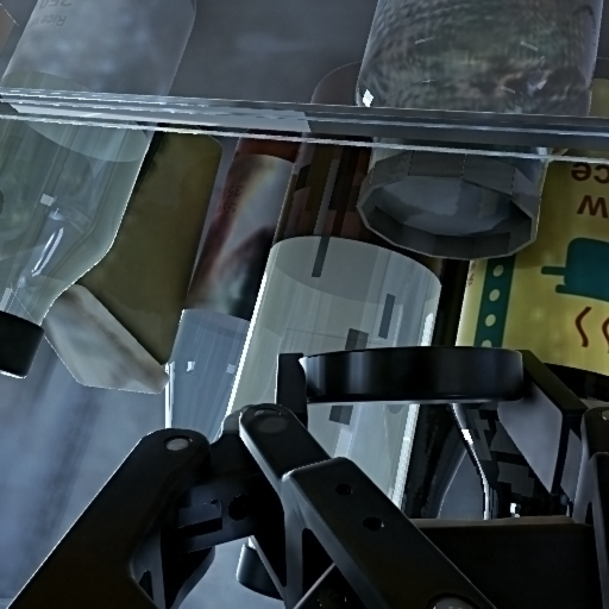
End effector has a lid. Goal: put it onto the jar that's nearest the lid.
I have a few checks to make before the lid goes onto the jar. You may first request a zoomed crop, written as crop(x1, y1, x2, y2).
crop(259, 80, 609, 430)
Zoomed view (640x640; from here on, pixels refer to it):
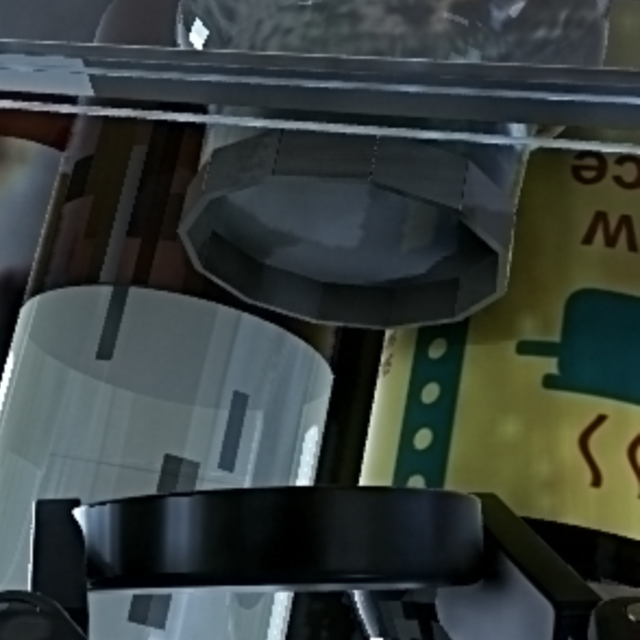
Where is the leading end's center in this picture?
(268, 507)
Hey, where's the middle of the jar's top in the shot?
(337, 262)
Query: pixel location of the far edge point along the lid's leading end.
(261, 522)
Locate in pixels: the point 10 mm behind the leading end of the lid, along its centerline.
(272, 575)
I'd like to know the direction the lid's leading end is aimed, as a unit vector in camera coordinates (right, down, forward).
[-0.02, -0.98, 0.18]
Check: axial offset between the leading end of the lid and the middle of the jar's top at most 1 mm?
No
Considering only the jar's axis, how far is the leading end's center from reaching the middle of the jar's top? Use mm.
42.5 mm
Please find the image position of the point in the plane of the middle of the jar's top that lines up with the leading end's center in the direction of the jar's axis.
(322, 252)
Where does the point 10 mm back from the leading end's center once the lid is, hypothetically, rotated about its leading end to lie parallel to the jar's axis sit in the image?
(255, 572)
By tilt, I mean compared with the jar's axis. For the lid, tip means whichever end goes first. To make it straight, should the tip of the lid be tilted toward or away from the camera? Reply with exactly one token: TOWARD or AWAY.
AWAY
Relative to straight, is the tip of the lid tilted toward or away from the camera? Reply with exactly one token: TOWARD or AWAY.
TOWARD
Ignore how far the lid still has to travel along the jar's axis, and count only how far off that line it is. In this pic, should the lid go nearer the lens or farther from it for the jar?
Farther
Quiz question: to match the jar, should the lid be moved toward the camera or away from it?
Away from it
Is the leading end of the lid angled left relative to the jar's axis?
Yes
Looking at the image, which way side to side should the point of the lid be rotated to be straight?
Right
